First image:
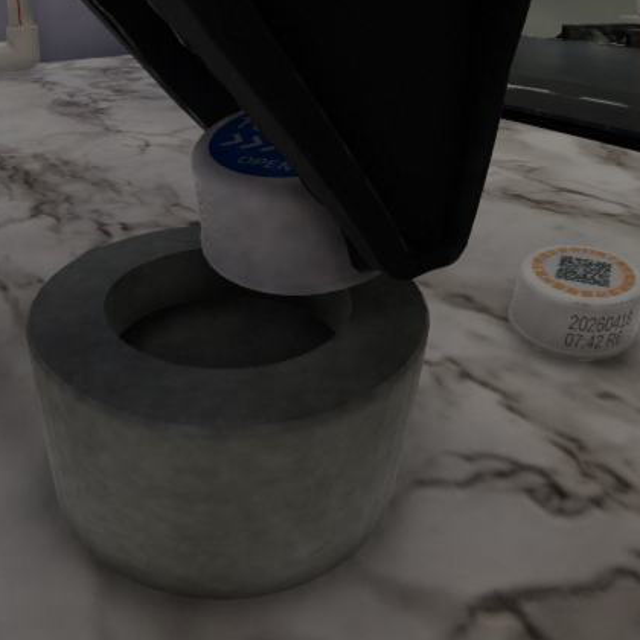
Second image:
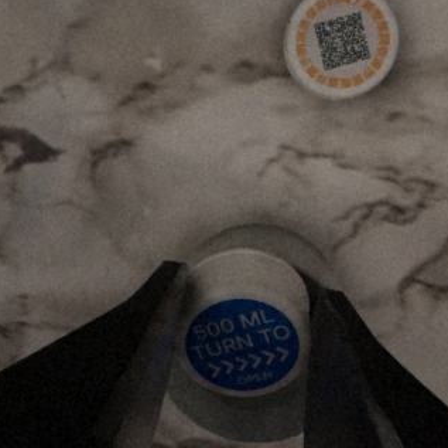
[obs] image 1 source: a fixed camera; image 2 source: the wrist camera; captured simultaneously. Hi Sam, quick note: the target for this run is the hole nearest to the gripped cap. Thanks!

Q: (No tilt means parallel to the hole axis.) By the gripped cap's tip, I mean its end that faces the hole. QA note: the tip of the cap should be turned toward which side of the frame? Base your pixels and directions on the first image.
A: Left
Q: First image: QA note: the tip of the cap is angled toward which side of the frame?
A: Right
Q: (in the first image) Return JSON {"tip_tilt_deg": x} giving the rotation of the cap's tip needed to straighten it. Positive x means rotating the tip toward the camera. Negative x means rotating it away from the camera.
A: {"tip_tilt_deg": 10}
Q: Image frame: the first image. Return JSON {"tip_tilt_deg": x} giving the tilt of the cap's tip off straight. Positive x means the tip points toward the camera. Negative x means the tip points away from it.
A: {"tip_tilt_deg": -10}
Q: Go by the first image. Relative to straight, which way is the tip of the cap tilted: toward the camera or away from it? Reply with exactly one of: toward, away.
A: away
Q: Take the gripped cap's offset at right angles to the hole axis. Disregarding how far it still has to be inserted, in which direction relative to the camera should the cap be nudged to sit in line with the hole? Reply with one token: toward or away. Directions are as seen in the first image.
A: toward
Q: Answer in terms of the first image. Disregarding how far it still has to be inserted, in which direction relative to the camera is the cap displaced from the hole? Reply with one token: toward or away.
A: away
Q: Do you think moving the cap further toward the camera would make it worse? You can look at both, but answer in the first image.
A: No
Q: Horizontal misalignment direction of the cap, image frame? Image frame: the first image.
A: right
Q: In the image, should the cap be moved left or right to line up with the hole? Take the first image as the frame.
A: Left
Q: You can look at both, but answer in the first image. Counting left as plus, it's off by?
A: -11 mm
